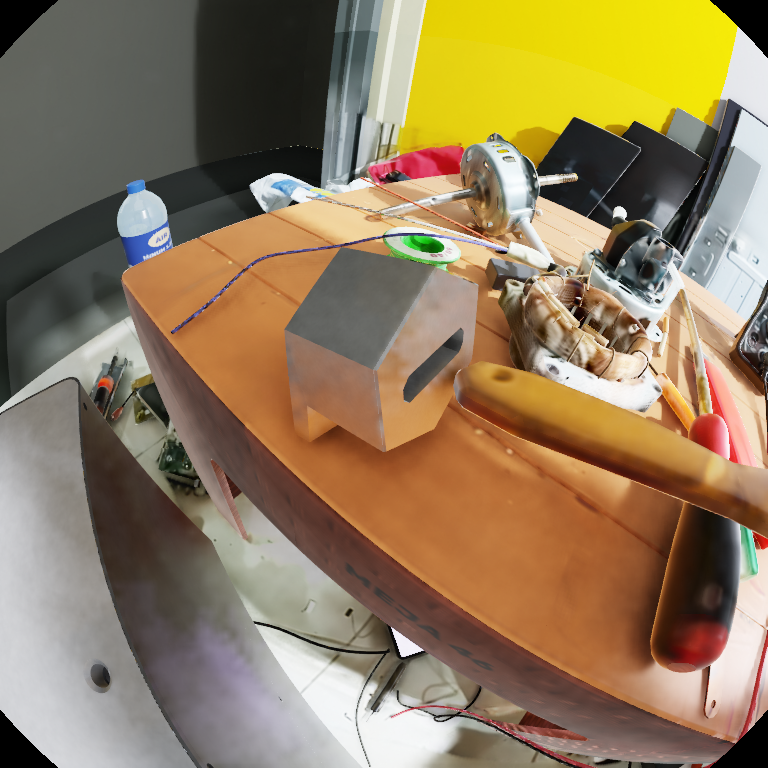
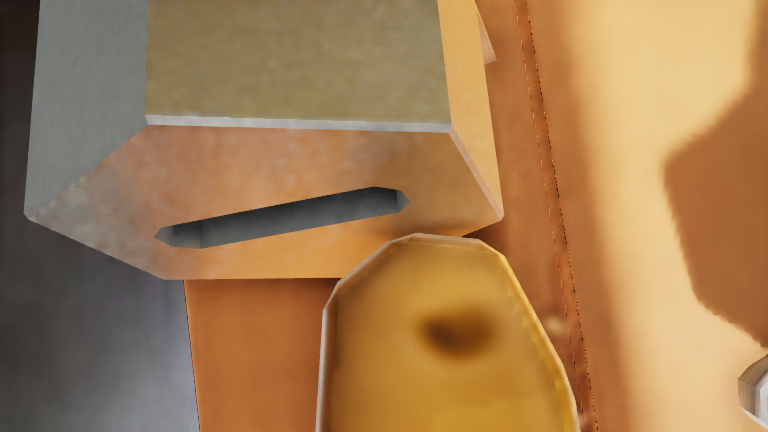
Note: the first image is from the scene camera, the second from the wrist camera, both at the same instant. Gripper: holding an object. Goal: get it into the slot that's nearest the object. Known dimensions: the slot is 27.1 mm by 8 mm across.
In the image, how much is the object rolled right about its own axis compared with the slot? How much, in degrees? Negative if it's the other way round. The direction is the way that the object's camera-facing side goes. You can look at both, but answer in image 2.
+13.3
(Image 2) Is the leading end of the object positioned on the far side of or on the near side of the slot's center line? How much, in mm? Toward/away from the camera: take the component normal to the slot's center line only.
far side, 7 mm
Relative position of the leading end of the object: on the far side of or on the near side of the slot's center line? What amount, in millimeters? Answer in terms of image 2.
far side, 7 mm
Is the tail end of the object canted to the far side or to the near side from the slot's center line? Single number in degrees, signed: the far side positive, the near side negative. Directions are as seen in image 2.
-0.1
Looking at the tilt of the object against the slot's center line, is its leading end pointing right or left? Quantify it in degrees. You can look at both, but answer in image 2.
left, 1.3°
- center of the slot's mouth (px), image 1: [436, 362]
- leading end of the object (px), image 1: [458, 374]
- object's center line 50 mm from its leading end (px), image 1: [624, 444]
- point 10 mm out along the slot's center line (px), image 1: [473, 378]
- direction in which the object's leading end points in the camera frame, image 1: [-0.79, -0.36, 0.49]
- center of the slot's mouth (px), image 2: [279, 220]
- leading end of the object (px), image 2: [423, 236]
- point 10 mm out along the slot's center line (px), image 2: [282, 315]
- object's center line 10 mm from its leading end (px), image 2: [434, 324]
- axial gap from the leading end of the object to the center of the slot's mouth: 0 mm
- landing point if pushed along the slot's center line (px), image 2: [423, 234]
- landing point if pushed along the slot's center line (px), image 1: [458, 373]
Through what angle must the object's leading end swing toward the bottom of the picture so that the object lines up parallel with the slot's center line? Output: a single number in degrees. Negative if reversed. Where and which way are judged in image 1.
-0.6
